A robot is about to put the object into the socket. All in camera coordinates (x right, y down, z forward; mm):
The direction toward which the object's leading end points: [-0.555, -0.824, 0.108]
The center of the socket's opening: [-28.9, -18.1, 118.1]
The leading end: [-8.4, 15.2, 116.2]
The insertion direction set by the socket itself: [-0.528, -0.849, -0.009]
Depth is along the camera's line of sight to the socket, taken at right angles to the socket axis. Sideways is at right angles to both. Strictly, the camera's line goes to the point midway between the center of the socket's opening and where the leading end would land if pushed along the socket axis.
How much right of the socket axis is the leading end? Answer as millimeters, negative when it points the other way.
-0.5

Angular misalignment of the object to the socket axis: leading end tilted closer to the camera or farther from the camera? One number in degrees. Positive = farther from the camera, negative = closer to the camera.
7

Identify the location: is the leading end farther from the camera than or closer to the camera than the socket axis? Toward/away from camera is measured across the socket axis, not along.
closer

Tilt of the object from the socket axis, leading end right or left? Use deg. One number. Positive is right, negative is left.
-1
